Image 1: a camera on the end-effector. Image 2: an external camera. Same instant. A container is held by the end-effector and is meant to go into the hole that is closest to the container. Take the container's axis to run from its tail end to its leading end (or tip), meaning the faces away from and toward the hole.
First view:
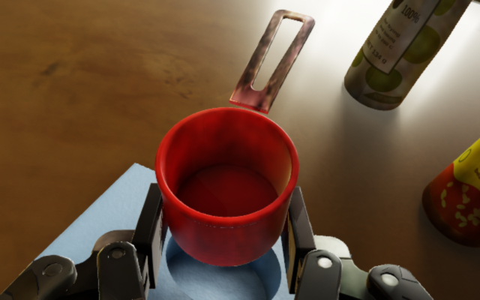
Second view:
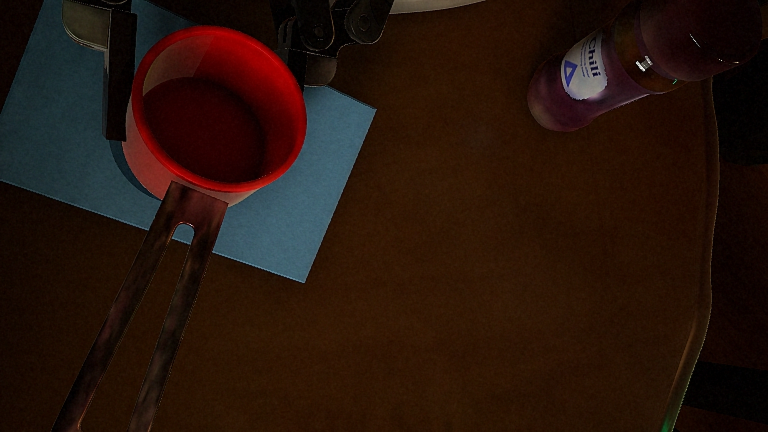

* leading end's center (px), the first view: (226, 210)
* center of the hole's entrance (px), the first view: (225, 259)
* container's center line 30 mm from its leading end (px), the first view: (227, 169)
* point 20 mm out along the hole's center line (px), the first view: (237, 228)
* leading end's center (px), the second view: (199, 142)
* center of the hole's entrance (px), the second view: (184, 137)
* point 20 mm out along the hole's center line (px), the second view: (180, 138)
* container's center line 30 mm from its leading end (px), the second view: (222, 113)
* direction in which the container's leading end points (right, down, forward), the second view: [-0.52, 0.17, 0.84]
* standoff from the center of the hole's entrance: 28.5 mm
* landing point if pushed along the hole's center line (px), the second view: (203, 140)
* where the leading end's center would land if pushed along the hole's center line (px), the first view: (209, 256)
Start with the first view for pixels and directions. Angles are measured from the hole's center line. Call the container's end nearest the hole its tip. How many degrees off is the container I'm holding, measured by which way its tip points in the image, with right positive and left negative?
9°
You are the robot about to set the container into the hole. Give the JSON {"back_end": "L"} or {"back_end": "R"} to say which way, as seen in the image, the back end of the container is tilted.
{"back_end": "L"}
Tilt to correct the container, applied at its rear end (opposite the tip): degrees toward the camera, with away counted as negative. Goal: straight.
-23°
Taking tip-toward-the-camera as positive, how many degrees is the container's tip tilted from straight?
-23 degrees
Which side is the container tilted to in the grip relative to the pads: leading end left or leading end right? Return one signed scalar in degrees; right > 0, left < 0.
0
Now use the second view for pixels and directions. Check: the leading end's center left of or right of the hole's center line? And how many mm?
right, 7.1 mm
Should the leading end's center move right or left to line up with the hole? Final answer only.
left
